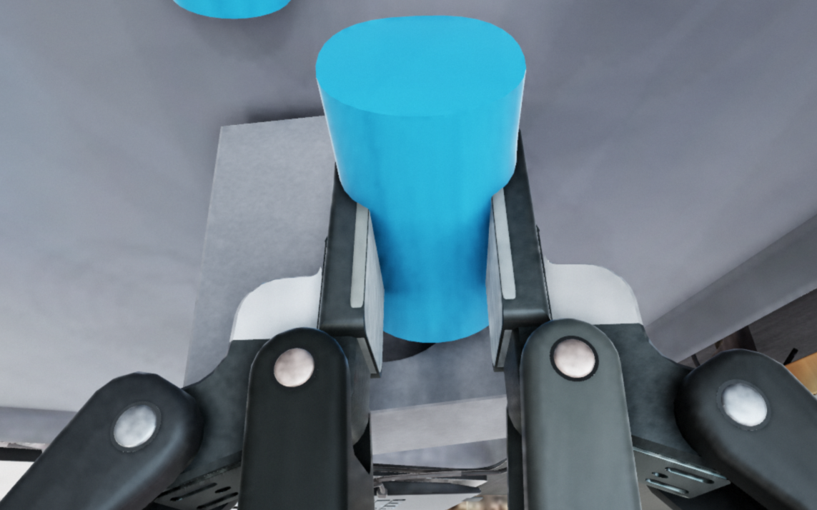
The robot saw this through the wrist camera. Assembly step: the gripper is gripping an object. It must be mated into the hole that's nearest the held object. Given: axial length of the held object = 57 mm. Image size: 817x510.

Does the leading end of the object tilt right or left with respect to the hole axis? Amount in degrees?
2.0° left

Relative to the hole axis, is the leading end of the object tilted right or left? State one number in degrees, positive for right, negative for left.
-2.0

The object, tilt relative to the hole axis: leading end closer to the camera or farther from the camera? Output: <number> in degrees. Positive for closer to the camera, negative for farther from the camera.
4.2

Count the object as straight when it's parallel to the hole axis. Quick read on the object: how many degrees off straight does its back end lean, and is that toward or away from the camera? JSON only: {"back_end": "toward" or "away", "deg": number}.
{"back_end": "away", "deg": 4.2}

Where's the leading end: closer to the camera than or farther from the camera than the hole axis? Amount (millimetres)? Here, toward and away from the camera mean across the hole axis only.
3.3 mm closer

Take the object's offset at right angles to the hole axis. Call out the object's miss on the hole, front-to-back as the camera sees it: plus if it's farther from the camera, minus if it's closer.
-3.3 mm

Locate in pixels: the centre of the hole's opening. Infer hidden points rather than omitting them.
[385, 313]

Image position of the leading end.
[434, 293]

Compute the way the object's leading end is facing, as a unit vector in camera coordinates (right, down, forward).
[0.01, 0.61, 0.79]

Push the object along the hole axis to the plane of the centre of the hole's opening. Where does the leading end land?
[435, 317]

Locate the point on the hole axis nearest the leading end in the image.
[379, 288]
